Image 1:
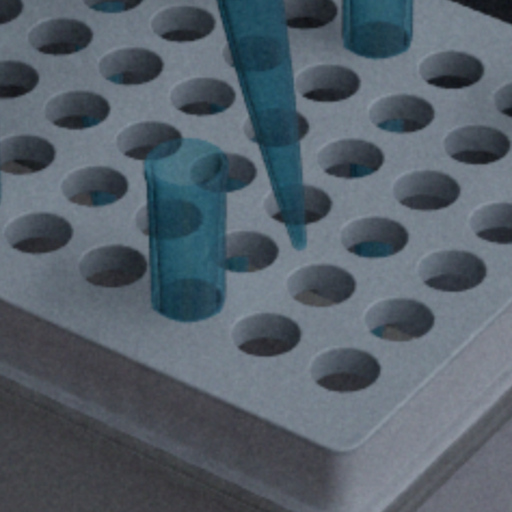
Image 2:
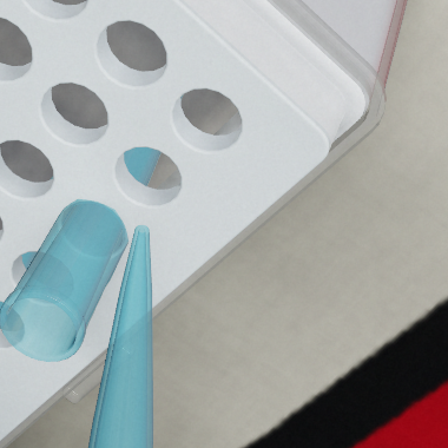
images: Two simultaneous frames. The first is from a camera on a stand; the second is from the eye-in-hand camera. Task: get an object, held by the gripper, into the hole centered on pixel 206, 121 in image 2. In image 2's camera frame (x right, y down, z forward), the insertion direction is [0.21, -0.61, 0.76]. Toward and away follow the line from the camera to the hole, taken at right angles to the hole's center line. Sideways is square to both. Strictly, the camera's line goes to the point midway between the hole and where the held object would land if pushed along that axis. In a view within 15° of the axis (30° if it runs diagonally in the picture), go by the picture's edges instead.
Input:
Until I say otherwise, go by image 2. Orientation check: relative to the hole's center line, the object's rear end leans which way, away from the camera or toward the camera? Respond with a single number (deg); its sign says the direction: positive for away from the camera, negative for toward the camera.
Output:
4
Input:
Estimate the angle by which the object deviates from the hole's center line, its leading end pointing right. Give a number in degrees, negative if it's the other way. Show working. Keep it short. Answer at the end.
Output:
Leading end at (142,230)
20 mm back along its center line: (127,376)
If it were straight, that would be at (83,349)
The difference has a component of 51.8 px right
At about 10.91 px/mm, that's 51.8 / 10.91 = 4.7 mm
Its rear end leans asin(4.7 / 20) = 14° that way, so its leading end points left
Answer: -14
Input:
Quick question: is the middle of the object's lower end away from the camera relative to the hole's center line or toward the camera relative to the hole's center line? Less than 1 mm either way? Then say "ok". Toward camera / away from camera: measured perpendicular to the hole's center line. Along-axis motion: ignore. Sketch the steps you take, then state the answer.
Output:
Image 2: leading end at (142,230), hole at (206,121)
Image 1: leading end at (299,245), hole at (344,368)
Let g be the gap along the axis, d the offset away from image 2's camera, and s the offset to the right in image 2
s ≈ -1.1 mm
In image 2 it looks 12.7 mm out along the axis: 0.54 g + 0.84 d + 0.01 s = 12.7
In image 1 it looks 13.2 mm out along the axis: 0.77 g + 0.19 d - 0.61 s = 13.2
Solving: g = 14.9 mm, d = 5.6 mm
Answer: away
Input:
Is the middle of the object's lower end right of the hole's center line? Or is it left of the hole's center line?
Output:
left
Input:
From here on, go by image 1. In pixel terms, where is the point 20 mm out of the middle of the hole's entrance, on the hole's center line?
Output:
(345,224)
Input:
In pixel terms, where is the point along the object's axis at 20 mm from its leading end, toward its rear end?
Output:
(275,123)
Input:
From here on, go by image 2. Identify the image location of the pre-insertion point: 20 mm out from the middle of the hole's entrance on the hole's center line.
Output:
(157,222)
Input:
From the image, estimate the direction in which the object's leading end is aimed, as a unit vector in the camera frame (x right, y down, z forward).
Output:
[0.01, -0.74, 0.67]
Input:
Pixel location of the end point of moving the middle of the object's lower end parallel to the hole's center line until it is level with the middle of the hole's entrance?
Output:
(178,155)
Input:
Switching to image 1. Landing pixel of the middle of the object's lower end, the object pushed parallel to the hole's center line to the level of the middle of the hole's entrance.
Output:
(299,353)
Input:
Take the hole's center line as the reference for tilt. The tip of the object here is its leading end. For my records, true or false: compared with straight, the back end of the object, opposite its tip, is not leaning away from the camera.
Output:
True
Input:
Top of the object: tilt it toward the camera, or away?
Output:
Away
